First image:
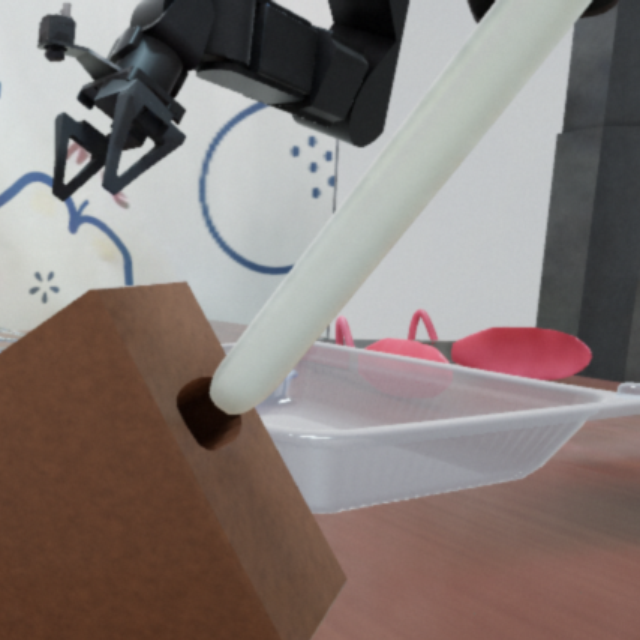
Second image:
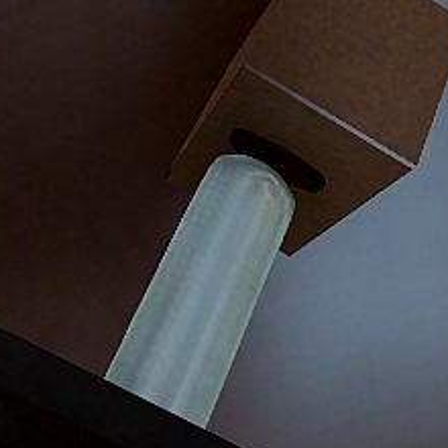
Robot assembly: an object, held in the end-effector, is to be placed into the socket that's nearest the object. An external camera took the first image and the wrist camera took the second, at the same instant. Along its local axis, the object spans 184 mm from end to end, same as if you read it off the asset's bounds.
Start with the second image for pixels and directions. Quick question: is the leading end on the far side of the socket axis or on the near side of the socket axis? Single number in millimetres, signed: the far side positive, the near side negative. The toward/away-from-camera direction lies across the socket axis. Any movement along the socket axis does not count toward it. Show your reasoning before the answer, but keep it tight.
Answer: The second image: leading end at [261, 169], socket at [276, 161]
The first image: leading end at [224, 406], socket at [211, 412]
Let g be the gap along the axis, d the offset away from the second image's camera, and s the offset to the right in the second image
s ≈ -1.9 mm
In the second image it looks 2.7 mm out along the axis: 0.88 g + 0.47 d = 2.7
In the first image it looks 0.2 mm across the axis (down is positive): 0.99 d - 0.14 s = 0.2
Solving: g = 3.1 mm, d = -0.1 mm
So: -0.1
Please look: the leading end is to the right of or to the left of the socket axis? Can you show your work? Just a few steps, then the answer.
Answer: Leading end at [261, 169], socket at [276, 161]
Gap along the axis ≈ 3.1 mm
Pushed straight in, it lands at [267, 156]
Its miss has a component of 9.9 px left
Scale that way ≈ 5.27 px/mm
Offset = 9.9 / 5.27 = 1.9 mm
So: left
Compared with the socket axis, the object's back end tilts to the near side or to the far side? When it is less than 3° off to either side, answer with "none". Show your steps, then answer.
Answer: If it were straight, the object would be seen about 63° from end-on
It's seen about 40° from end-on
Its back end leans 63 - 40 = 23° to the near side, so its leading end points to the far side
So: near side
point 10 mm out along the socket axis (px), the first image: [267, 382]
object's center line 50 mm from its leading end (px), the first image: [468, 92]
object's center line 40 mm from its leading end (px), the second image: [186, 329]
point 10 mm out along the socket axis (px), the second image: [255, 204]
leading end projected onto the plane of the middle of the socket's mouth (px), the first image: [207, 415]
